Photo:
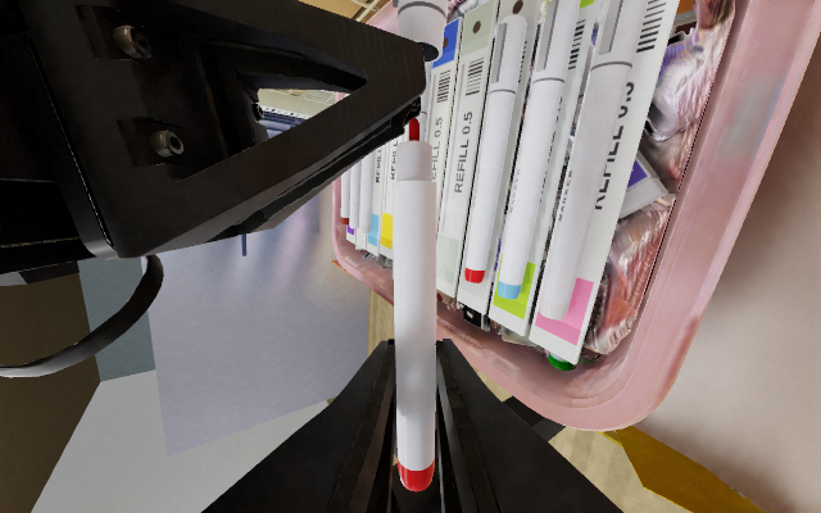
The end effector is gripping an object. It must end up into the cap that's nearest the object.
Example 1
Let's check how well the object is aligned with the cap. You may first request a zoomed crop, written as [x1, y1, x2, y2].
[280, 20, 580, 320]
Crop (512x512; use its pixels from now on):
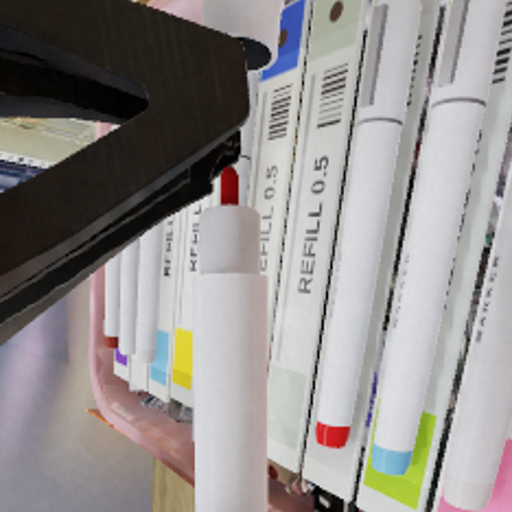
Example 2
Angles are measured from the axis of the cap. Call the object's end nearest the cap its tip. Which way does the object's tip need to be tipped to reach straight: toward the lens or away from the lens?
Toward the lens, by 2.7°.
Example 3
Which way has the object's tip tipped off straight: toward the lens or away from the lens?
Away from the lens, by 2.7°.
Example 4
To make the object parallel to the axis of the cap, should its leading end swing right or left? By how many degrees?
right, 4.9°
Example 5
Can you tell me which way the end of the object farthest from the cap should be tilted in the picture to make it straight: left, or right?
Left
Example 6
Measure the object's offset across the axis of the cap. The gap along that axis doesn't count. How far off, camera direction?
6.1 mm too close to the camera.
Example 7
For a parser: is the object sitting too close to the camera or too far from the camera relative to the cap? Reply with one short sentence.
It is too close to the camera.
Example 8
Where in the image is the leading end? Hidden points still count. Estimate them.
(229, 166)
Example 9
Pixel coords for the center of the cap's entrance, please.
(238, 55)
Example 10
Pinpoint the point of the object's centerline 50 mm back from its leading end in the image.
(231, 458)
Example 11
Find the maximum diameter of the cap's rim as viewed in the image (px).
68 px
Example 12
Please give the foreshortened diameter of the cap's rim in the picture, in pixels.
35 px
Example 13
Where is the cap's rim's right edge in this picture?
(272, 58)
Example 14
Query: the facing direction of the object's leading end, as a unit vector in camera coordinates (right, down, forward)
[-0.01, -0.99, -0.15]
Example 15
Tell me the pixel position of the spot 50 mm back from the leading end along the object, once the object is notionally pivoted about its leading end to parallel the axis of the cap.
(207, 454)
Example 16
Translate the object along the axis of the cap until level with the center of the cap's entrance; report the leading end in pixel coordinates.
(239, 35)
